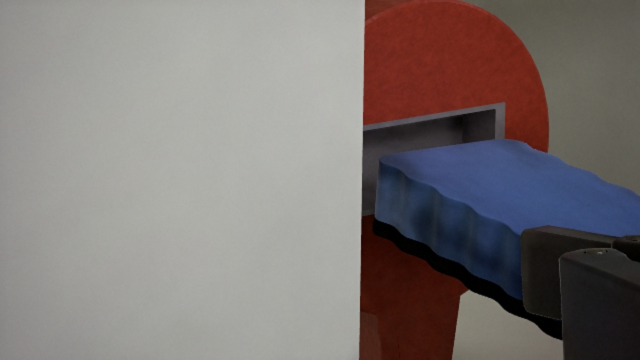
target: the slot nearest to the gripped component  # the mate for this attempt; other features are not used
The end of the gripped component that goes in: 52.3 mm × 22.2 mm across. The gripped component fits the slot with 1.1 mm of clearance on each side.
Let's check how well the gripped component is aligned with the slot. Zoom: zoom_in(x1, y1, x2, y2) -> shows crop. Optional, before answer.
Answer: zoom_in(320, 60, 600, 340)
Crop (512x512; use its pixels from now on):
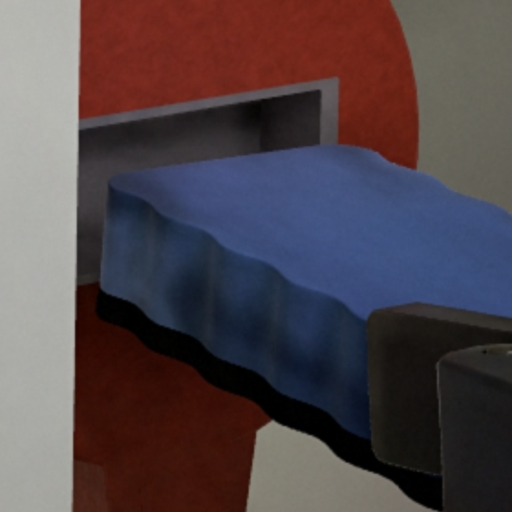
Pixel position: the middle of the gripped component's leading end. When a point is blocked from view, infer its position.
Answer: [214, 222]
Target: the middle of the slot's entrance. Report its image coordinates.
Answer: [186, 183]
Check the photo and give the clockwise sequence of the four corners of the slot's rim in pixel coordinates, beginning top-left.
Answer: [46, 135], [321, 89], [317, 229], [46, 282]
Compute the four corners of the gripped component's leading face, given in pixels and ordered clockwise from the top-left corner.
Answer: [103, 172], [330, 141], [319, 268], [94, 305]
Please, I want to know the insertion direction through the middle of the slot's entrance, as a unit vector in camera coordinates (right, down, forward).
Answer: [-0.53, -0.24, 0.81]
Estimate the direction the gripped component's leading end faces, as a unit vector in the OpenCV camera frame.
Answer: [-0.53, -0.30, 0.79]
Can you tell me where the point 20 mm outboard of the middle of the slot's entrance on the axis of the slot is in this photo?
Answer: [258, 213]
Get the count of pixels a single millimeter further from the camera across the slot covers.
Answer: 4.8
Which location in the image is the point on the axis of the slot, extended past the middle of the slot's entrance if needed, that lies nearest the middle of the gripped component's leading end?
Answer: [218, 196]
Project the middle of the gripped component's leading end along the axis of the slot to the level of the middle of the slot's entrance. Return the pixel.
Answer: [182, 208]
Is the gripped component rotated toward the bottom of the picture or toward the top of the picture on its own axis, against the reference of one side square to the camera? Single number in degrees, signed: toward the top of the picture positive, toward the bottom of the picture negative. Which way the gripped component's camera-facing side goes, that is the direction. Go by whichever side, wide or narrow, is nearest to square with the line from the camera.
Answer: -29
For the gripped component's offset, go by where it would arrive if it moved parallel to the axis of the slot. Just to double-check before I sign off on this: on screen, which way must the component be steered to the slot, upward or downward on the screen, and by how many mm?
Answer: Upward, 4.0 mm
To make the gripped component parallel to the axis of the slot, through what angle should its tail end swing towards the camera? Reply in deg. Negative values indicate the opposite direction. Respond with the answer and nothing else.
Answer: 2
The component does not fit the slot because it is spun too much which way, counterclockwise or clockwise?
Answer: clockwise
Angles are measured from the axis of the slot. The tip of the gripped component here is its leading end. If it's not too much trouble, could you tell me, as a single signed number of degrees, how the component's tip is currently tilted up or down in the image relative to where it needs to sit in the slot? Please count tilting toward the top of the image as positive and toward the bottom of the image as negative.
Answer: +3°
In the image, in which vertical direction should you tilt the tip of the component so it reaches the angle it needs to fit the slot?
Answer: Down
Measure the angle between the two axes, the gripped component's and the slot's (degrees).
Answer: 3 deg
